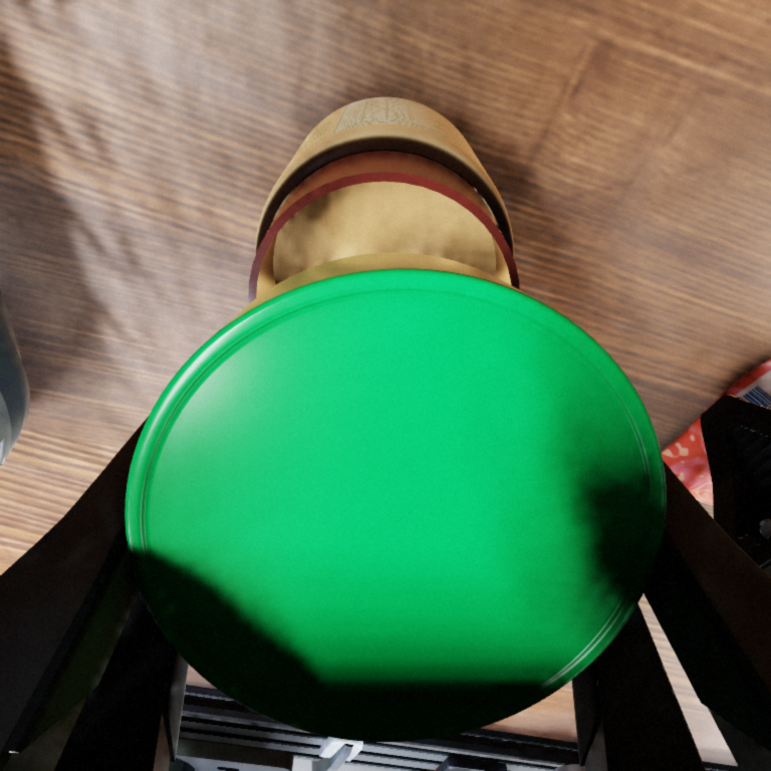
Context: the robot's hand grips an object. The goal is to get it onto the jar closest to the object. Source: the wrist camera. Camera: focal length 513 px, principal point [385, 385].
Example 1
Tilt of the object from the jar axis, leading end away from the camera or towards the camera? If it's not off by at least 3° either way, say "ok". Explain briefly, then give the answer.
If it were straight, the object would be seen about 45° from end-on
It's seen about 27° from end-on
Its tail end leans 45 - 27 = 18° towards the camera, so its leading end points away from the camera
So: away
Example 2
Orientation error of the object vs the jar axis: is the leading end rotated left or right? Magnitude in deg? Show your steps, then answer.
Leading end at [391, 465]
20 mm back along its center line: [400, 539]
If it were straight, that would be at [393, 577]
The difference has a component of 6.9 px right
At about 8.02 px/mm, that's 6.9 / 8.02 = 0.9 mm
Its tail end leans asin(0.9 / 20) = 3° that way, so its leading end points left
So: 3° left
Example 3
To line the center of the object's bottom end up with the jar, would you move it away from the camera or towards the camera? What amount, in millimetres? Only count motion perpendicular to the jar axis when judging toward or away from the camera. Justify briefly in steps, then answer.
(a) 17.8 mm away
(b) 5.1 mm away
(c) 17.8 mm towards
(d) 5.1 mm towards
Leading end at [391, 465], jar at [383, 313]
Gap along the axis ≈ 41.8 mm
Pushed straight on, it lands at [389, 333]
Its miss has a component of 20.1 px away from the camera
Scale that way ≈ 3.97 px/mm
Offset = 20.1 / 3.97 = 5.1 mm
So: d
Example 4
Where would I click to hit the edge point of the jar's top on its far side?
[384, 418]
